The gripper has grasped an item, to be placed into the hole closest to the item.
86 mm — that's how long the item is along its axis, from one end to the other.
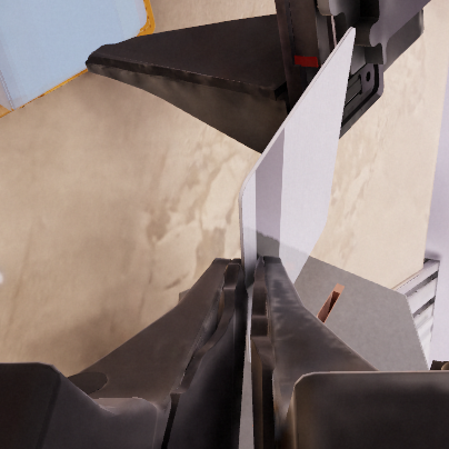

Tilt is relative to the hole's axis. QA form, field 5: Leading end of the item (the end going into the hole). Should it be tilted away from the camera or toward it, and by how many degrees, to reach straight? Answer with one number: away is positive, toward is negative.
-16°
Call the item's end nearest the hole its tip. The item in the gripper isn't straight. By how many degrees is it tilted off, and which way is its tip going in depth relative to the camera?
16°, tip away from the camera
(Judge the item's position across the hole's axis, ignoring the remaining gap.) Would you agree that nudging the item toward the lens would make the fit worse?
No
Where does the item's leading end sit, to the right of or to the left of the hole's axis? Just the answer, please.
left
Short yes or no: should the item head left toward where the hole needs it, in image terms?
No
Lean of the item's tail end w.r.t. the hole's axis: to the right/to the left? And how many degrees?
2° left
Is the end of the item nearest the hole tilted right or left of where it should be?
right
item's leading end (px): (289, 289)
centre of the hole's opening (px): (303, 347)
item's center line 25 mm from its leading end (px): (292, 248)
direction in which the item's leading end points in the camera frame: [-0.06, 0.60, 0.79]
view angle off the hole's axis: 39°
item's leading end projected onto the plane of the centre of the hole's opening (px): (282, 331)
